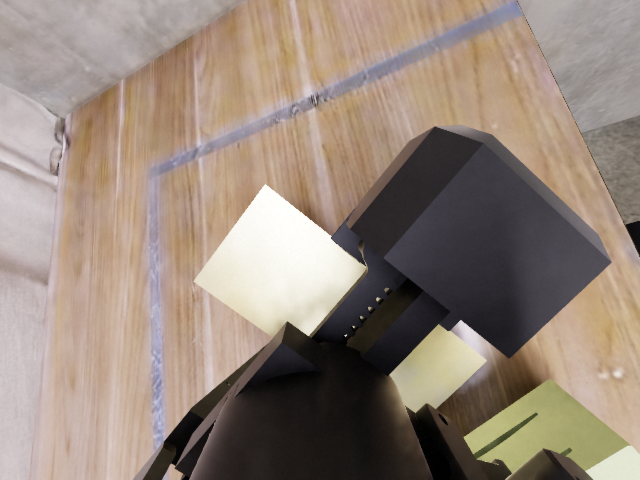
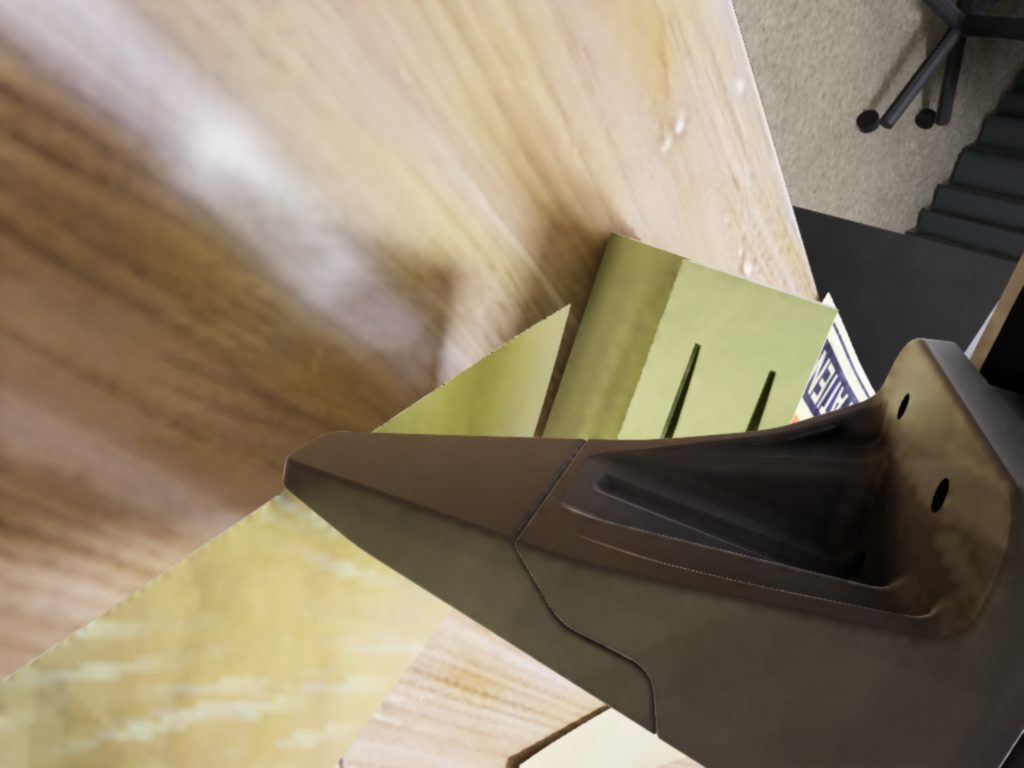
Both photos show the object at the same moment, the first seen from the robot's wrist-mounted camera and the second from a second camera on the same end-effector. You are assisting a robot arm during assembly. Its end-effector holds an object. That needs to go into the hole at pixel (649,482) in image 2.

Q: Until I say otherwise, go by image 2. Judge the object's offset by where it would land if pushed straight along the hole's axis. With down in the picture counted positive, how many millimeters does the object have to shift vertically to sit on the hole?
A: 13 mm
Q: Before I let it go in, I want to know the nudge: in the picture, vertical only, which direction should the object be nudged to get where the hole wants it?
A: Down
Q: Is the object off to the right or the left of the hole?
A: It's off to the left.
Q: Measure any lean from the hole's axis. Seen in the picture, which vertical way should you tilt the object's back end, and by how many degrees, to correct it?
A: Up, 9°
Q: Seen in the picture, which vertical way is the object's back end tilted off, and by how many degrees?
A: Down, 9°
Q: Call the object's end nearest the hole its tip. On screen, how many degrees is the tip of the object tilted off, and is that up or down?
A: 9°, up
